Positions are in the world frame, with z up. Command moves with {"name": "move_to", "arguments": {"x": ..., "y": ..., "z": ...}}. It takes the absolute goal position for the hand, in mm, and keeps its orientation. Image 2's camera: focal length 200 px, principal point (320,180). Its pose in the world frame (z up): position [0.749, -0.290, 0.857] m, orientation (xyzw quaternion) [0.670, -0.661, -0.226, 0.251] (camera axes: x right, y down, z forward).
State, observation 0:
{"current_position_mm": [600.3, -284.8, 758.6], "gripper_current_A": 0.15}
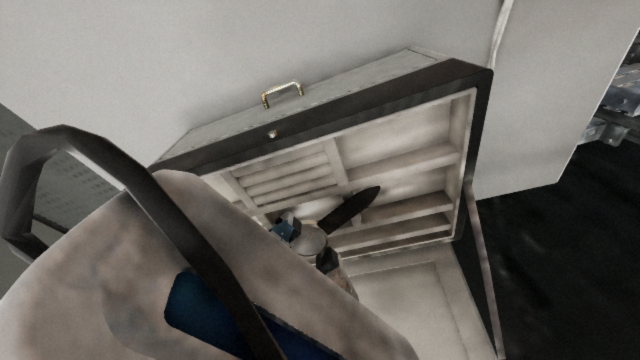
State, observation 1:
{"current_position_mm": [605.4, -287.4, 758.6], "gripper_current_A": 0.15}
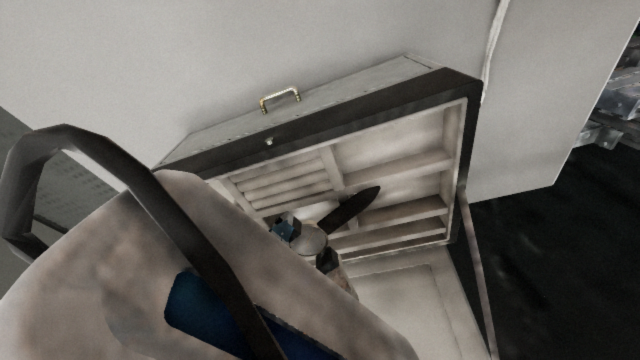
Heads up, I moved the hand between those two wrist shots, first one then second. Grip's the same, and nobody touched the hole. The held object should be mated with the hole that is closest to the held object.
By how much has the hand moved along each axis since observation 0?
[5.1, -2.6, 0.0]
